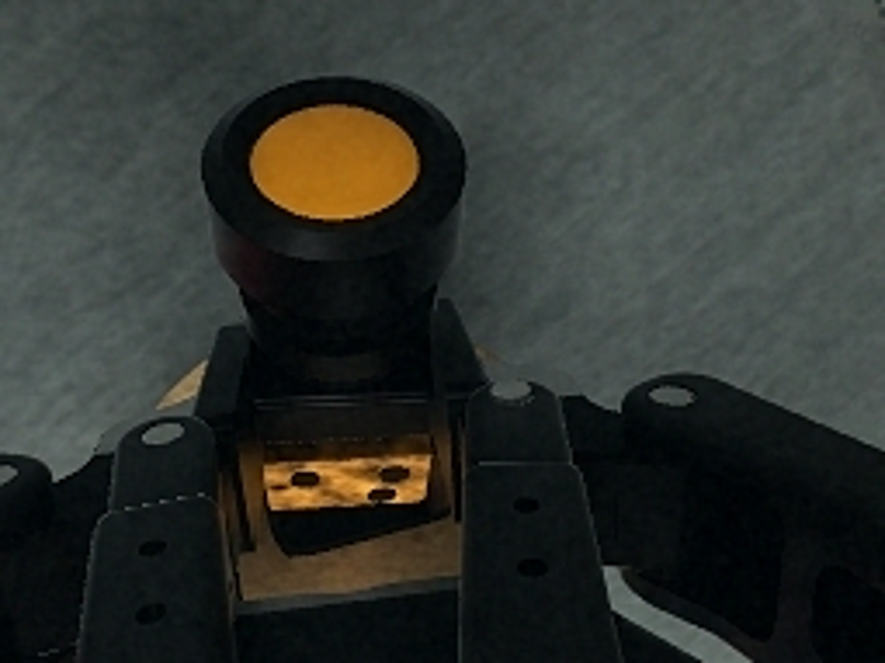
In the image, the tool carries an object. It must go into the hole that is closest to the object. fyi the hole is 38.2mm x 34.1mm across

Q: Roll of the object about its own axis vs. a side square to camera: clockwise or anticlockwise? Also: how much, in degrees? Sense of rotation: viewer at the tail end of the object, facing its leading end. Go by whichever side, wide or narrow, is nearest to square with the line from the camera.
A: anticlockwise, 1°
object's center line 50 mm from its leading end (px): (338, 257)
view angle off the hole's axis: 40°
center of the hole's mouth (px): (347, 456)
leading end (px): (344, 426)
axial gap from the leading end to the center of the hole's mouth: 14.9 mm
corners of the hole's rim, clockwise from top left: (248, 410), (398, 375), (457, 507), (285, 554)

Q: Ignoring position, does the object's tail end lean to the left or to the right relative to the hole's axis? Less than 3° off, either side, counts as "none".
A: none

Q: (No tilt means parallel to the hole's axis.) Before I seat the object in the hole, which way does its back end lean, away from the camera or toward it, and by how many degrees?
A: Toward the camera, by 13 degrees.
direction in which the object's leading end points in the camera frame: [-0.04, 0.59, 0.81]
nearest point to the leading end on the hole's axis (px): (344, 406)
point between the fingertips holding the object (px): (342, 364)

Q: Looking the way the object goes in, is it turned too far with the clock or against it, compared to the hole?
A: With it

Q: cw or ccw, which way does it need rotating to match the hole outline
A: ccw

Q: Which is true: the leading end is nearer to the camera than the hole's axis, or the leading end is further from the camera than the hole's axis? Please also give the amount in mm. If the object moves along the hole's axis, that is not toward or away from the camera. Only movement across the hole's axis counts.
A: nearer, 5.2 mm

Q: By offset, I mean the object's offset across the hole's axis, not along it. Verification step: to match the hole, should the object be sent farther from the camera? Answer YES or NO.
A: YES
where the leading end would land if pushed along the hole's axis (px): (347, 476)

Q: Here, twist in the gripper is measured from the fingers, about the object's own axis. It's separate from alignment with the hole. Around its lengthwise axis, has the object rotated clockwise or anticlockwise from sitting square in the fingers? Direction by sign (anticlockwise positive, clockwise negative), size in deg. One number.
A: -2
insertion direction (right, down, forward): [0.00, 0.75, 0.66]
